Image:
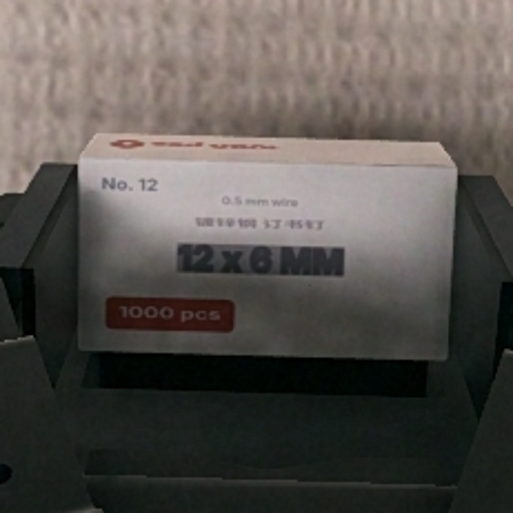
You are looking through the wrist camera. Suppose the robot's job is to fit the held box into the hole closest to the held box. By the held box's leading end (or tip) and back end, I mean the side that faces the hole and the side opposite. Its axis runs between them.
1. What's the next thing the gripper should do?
Swing the held box's back end 9 deg closer to the camera, pivoting on its leading end. Move the held box 3.5 mm farther from the camera. Then guide it straight in.
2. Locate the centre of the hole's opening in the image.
(263, 361)
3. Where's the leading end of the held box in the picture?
(262, 335)
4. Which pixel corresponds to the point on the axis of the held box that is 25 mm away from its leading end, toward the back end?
(267, 180)
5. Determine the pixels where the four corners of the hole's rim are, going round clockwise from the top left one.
(97, 328), (429, 337), (446, 398), (79, 387)
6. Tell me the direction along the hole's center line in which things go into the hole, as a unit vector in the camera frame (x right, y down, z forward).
[-0.02, 0.96, 0.28]
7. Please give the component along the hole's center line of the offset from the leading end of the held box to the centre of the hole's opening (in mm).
7.2 mm
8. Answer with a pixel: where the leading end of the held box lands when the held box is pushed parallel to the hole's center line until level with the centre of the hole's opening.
(261, 374)
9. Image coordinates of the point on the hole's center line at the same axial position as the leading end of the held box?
(264, 322)
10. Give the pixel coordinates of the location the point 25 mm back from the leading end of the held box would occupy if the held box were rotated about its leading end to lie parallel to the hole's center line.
(266, 188)
